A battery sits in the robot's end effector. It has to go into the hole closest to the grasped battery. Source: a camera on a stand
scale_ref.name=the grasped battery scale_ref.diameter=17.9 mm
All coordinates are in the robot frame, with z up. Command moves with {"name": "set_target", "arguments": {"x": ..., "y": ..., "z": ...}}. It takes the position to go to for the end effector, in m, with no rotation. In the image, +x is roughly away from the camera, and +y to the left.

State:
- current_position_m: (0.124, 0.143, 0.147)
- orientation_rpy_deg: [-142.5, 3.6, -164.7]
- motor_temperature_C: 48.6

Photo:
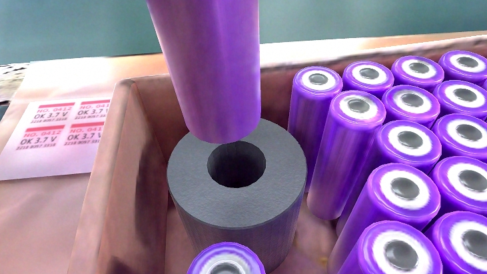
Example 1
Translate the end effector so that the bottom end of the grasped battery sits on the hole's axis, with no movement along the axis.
{"name": "set_target", "arguments": {"x": 0.135, "y": 0.142, "z": 0.147}}
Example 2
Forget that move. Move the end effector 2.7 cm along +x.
{"name": "set_target", "arguments": {"x": 0.151, "y": 0.143, "z": 0.147}}
